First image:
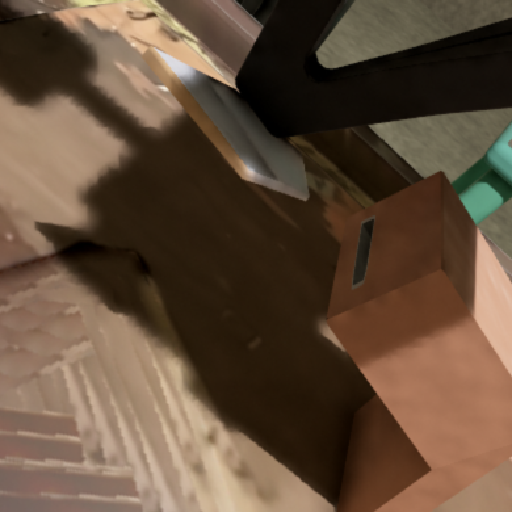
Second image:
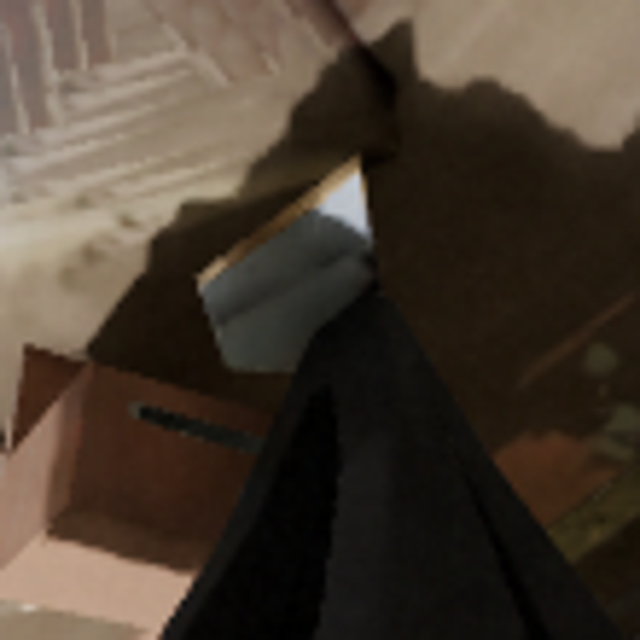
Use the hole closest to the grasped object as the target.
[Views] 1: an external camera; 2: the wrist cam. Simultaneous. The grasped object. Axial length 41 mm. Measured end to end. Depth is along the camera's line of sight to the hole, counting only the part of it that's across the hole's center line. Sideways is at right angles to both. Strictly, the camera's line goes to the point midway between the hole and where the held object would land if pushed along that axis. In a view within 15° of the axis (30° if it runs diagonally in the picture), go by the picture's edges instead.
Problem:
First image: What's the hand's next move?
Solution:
Swing the grasped object's rear end 14° right and 4° farther from the camera, pivoting on its leading end. Move the grasped object 0.24 cm right and 0.31 cm farther from the camera. Then slide it straight in.
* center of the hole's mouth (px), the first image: (363, 249)
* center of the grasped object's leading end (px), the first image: (308, 189)
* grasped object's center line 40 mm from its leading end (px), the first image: (150, 56)
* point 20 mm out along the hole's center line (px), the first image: (312, 173)
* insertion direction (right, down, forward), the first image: [0.57, 0.76, 0.31]
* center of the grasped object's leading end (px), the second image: (247, 370)
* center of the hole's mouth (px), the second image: (213, 433)
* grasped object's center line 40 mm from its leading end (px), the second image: (350, 168)
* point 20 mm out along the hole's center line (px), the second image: (273, 380)
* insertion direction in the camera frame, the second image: [-0.51, 0.53, 0.67]
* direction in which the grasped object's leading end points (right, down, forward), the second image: [-0.37, 0.73, 0.58]
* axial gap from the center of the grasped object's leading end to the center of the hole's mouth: 1.85 cm
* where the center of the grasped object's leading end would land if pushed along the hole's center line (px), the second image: (193, 420)
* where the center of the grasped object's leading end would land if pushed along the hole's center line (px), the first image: (357, 261)
